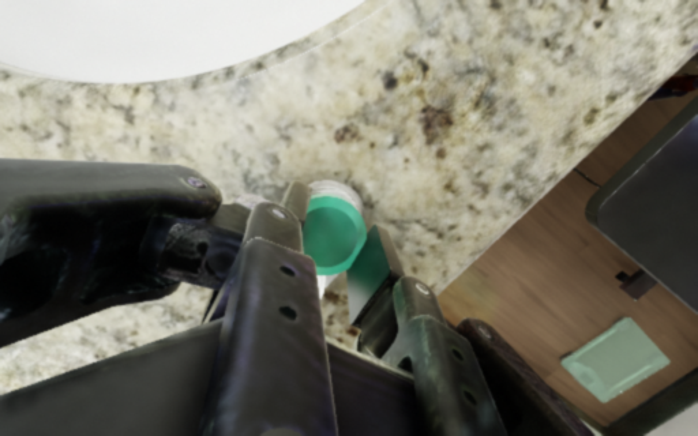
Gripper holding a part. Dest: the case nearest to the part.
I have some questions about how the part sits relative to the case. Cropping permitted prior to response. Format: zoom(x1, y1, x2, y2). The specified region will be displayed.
zoom(280, 150, 420, 290)
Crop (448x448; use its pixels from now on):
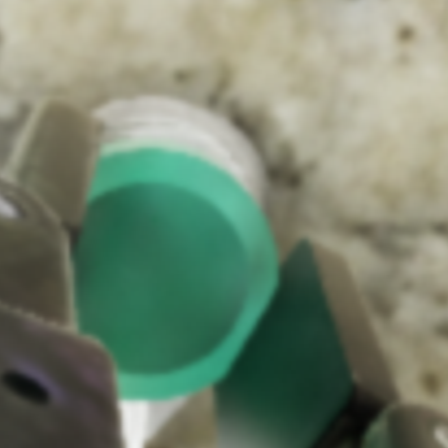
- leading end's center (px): x=145, y=260
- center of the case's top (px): x=151, y=232
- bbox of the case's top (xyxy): [46, 130, 256, 327]
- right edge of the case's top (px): x=257, y=247
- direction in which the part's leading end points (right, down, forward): [-0.12, -0.23, 0.97]
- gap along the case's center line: 3.3 mm
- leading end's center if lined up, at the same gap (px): x=150, y=242
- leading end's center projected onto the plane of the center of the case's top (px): x=146, y=249
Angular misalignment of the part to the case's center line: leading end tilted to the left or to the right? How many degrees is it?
5 deg left
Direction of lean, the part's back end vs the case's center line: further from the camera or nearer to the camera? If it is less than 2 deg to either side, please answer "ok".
nearer
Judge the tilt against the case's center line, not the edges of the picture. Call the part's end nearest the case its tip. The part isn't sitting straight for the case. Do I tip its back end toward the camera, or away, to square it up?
Away
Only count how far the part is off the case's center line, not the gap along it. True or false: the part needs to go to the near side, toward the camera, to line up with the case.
True
